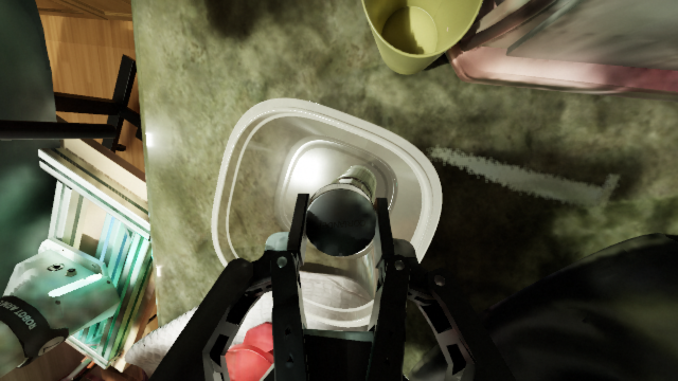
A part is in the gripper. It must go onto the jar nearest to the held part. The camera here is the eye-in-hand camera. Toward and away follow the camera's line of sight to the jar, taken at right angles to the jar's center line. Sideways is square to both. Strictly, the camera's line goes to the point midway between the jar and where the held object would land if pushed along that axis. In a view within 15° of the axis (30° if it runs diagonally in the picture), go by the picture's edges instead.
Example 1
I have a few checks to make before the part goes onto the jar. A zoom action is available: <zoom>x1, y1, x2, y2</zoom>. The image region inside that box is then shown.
<zoom>290, 160, 400, 270</zoom>
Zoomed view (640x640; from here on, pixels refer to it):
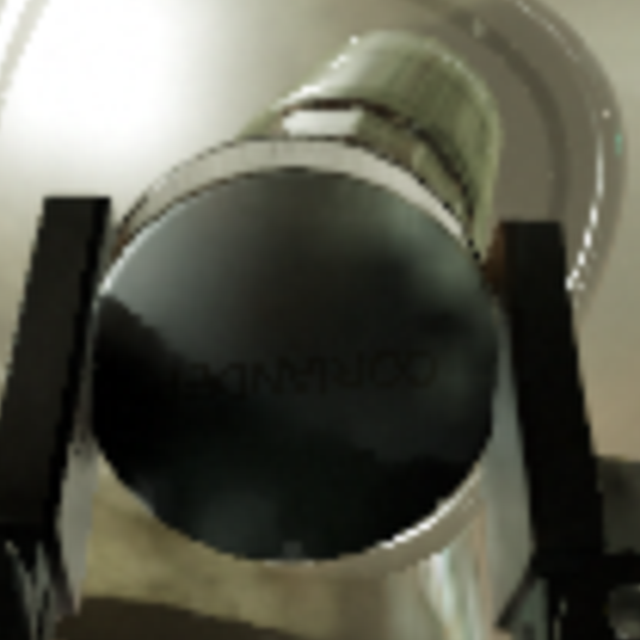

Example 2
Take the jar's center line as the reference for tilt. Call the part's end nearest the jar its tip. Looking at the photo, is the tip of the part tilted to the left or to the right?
To the left.

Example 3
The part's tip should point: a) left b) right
b

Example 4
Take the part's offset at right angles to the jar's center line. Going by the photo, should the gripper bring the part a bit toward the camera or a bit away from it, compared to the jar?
A bit away from the camera, 2.6 mm.

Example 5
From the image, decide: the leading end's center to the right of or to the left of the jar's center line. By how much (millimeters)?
0.6 mm right
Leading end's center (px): (290, 325)
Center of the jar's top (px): (324, 256)
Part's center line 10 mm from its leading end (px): (291, 358)
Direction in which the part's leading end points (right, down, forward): [0.00, -0.24, 0.97]
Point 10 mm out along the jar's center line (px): (311, 278)
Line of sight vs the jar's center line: 19°

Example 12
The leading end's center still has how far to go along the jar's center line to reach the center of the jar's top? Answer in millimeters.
Unclear from this far: about 28 to 47 mm. A closer look would settle it.
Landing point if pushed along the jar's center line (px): (337, 242)
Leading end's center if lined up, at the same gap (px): (275, 341)
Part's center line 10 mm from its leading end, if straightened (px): (272, 357)
